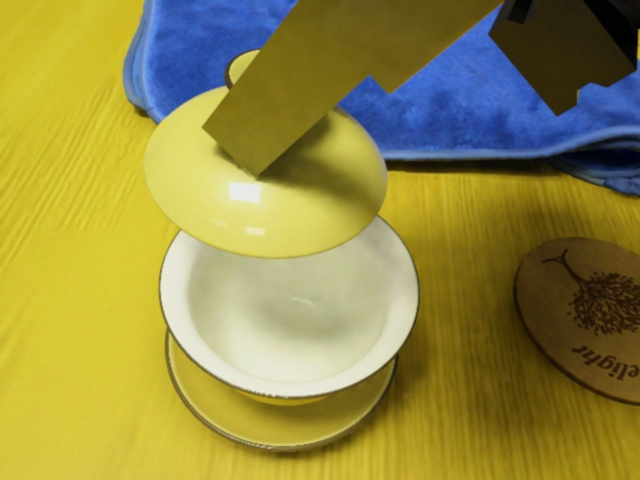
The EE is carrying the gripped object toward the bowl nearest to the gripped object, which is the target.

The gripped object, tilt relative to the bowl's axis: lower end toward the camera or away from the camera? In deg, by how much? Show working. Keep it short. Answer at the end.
If it were straight, the gripped object would be seen about 48° from end-on
It's seen about 47° from end-on
Its upper end leans 48 - 47 = 1° toward the camera, so its lower end points away from the camera
=> away, 1°
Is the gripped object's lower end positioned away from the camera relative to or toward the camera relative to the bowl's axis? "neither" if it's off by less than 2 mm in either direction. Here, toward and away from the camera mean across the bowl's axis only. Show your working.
Lower end at (269, 164), bowl at (292, 273)
Gap along the axis ≈ 36.7 mm
Pushed straight in, it lands at (267, 238)
Its miss has a component of 33.9 px away from the camera
Scale that way ≈ 2.19 px/mm
Offset = 33.9 / 2.19 = 15.5 mm
=> away
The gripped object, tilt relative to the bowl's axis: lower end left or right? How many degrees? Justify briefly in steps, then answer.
Lower end at (269, 164)
10 mm back along its center line: (271, 139)
If it were straight, that would be at (270, 139)
The difference has a component of 1.8 px right
At about 3.35 px/mm, that's 1.8 / 3.35 = 0.5 mm
Its upper end leans asin(0.5 / 10) = 3° that way, so its lower end points left
=> left, 3°
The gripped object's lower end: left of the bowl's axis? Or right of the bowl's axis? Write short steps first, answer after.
Lower end at (269, 164), bowl at (292, 273)
Gap along the axis ≈ 36.7 mm
Pushed straight in, it lands at (267, 238)
Its miss has a component of 26.8 px left
Scale that way ≈ 2.78 px/mm
Offset = 26.8 / 2.78 = 9.6 mm
=> left
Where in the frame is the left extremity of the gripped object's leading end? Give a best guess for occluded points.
(146, 151)
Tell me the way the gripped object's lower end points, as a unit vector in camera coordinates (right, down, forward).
[-0.15, 0.63, 0.77]
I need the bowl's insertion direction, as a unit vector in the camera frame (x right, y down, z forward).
[-0.09, 0.64, 0.77]
